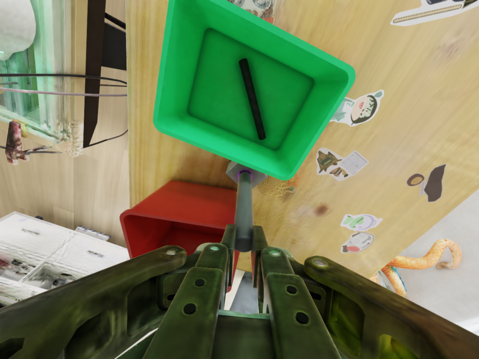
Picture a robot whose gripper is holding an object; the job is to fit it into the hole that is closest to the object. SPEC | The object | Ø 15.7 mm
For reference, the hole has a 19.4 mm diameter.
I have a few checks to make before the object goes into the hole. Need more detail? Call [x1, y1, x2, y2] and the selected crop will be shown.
[190, 120, 290, 220]
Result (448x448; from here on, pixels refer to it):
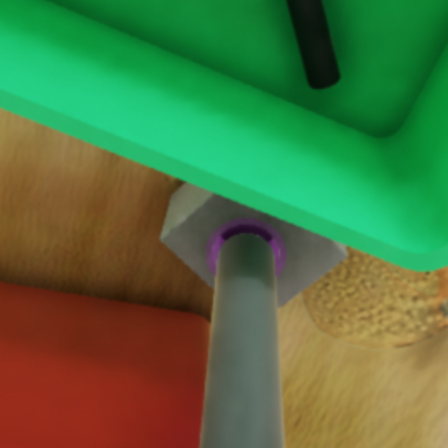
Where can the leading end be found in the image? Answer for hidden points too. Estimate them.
(246, 256)
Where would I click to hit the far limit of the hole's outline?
(244, 284)
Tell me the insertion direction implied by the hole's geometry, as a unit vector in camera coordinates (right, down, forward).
[0.05, -0.48, 0.87]
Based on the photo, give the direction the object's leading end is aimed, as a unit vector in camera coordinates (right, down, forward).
[0.04, -0.46, 0.89]
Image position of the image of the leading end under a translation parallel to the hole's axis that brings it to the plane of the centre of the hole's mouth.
(246, 243)
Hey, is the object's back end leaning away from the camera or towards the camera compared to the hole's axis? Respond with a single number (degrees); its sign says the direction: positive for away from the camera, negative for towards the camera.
-1.3
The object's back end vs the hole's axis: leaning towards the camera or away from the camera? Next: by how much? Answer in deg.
towards, 1.3 degrees
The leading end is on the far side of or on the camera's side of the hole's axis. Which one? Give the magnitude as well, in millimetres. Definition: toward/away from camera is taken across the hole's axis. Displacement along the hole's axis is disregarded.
camera's side, 3.8 mm
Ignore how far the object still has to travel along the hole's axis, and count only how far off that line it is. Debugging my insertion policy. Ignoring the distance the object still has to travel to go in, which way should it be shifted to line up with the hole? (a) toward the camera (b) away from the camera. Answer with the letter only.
b
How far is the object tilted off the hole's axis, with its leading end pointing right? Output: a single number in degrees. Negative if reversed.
-0.5
